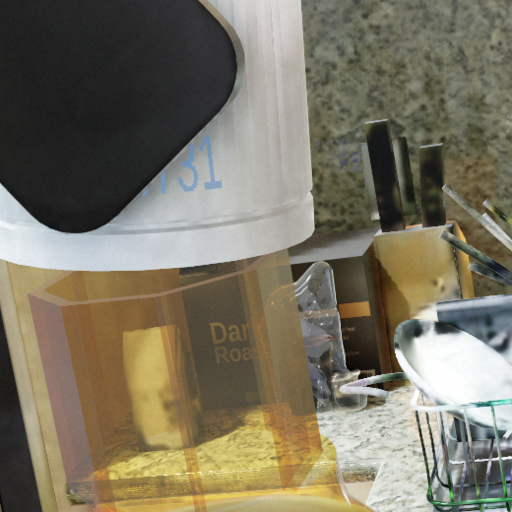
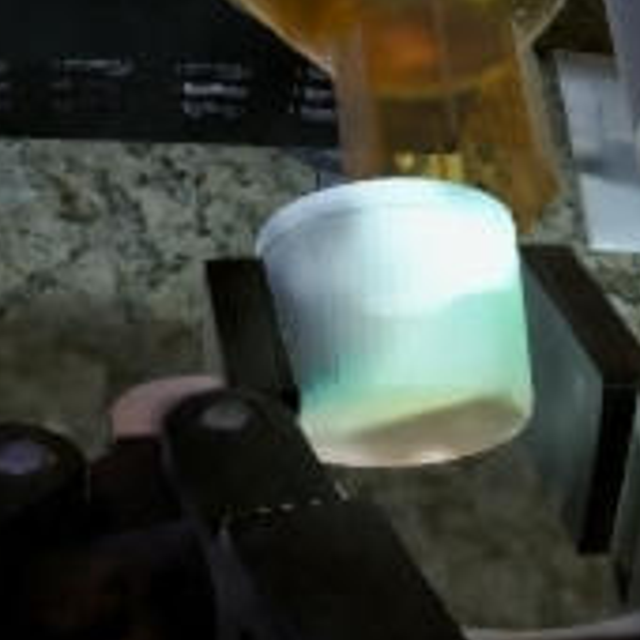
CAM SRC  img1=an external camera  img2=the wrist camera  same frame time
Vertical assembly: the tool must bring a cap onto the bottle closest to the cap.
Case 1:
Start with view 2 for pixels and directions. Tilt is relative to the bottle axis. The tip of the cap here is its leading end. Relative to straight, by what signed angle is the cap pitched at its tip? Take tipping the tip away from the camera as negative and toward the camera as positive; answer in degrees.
+6°
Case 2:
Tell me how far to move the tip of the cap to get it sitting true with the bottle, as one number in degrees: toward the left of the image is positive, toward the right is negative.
2°
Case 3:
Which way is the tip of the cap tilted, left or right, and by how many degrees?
Right, 2 degrees
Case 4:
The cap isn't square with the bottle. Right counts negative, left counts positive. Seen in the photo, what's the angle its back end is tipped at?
2°
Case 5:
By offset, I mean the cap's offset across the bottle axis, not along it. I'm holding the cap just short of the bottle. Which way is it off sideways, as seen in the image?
Left.
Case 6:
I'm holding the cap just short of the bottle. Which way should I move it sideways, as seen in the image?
Right.
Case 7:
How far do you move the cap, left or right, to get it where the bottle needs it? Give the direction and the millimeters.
9.0 mm right
